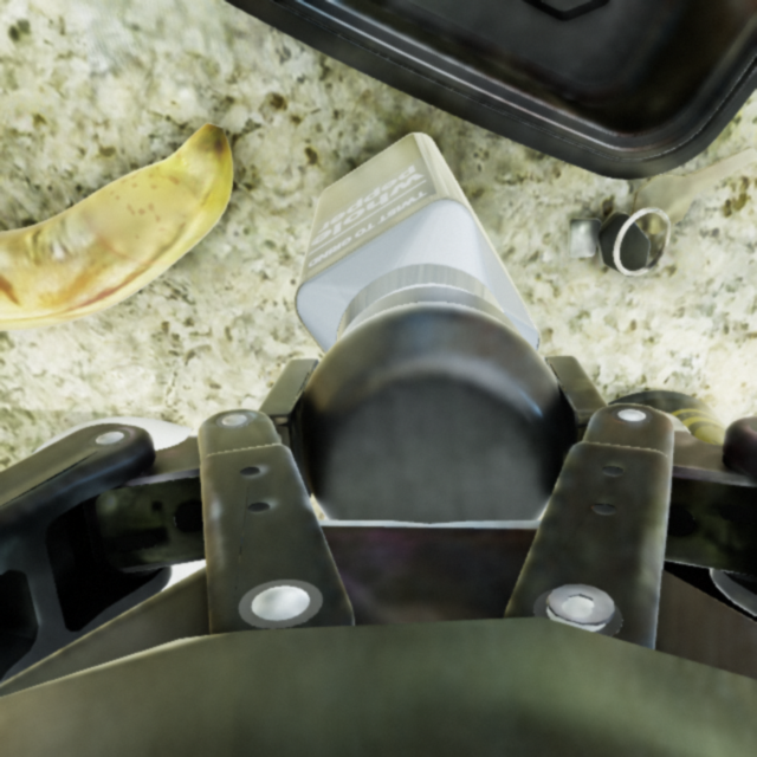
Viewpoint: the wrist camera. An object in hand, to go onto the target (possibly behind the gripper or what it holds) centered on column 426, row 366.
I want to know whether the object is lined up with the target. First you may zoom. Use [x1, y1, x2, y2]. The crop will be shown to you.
[260, 260, 590, 590]
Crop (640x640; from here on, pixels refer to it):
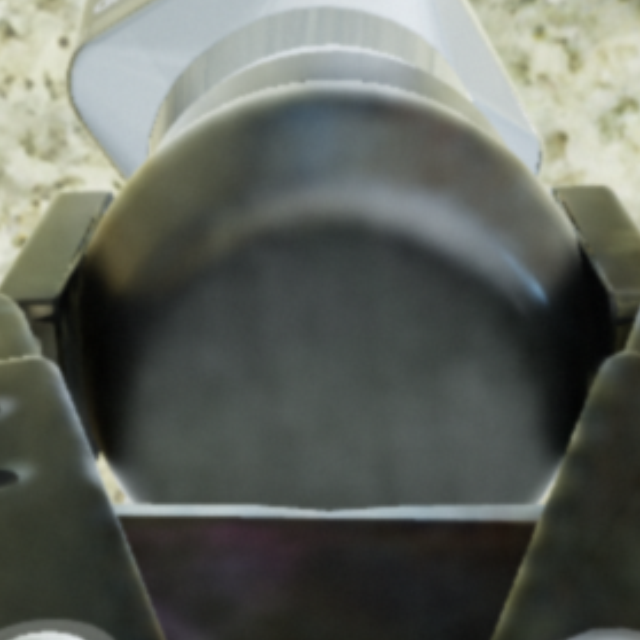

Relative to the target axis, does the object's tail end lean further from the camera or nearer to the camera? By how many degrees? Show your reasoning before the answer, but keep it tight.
Leading end at (330, 240)
30 mm back along its center line: (332, 356)
If it were straight, that would be at (355, 379)
The difference has a component of 25.4 px nearer to the camera
At about 8.36 px/mm, that's 25.4 / 8.36 = 3.0 mm
Its tail end leans asin(3.0 / 30) = 6° that way, so its leading end points further from the camera
Answer: nearer, 6°

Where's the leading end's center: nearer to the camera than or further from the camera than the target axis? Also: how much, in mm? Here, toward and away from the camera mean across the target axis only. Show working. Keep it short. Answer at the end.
Leading end at (330, 240), target at (322, 206)
Gap along the axis ≈ 5.7 mm
Pushed straight on, it lands at (326, 218)
Its miss has a component of 13.2 px further from the camera
Scale that way ≈ 7.2 px/mm
Offset = 13.2 / 7.2 = 1.8 mm
Answer: further, 1.8 mm

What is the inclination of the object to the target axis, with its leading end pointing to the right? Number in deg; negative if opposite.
+4

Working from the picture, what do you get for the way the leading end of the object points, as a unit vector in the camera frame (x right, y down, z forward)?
[0.06, -0.38, 0.92]

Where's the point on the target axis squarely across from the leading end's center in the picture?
(326, 227)
